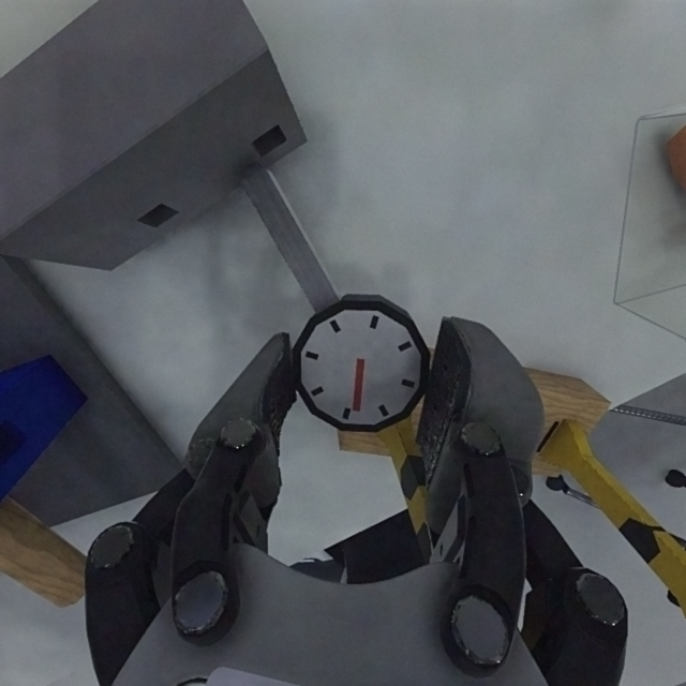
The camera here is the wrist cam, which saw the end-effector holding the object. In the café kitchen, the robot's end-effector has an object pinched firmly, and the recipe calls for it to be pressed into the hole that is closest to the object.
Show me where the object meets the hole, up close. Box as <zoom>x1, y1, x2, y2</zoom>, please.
<zoom>170, 110, 330, 270</zoom>
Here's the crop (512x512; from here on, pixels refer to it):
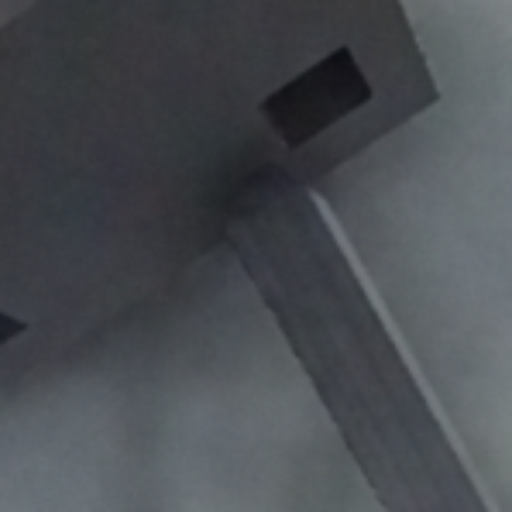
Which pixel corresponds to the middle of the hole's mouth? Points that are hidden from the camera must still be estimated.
[316, 100]
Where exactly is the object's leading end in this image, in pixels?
[256, 179]
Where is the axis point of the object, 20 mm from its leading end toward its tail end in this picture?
[361, 365]
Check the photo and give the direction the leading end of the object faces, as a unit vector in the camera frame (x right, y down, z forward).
[-0.49, -0.86, -0.16]
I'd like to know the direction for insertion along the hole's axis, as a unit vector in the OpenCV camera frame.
[-0.49, -0.87, -0.02]
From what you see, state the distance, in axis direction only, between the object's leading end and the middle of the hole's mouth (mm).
0
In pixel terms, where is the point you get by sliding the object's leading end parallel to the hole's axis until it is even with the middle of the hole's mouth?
[253, 175]
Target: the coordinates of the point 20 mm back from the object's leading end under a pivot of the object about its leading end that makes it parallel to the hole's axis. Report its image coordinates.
[357, 359]
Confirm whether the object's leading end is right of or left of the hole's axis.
left
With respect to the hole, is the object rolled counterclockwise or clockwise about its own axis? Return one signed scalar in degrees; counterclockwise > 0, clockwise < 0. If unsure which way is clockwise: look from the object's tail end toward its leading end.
+3
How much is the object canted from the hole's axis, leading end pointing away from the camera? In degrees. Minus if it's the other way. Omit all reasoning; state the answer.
-8
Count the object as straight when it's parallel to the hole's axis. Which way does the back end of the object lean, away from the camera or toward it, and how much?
Away from the camera, 8 degrees.
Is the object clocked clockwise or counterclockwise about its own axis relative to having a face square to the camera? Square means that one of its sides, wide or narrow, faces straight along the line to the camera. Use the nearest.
counterclockwise
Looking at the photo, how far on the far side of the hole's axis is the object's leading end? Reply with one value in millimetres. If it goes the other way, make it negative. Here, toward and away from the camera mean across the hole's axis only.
+5
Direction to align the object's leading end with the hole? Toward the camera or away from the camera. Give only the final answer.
toward
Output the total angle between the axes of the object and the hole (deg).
8
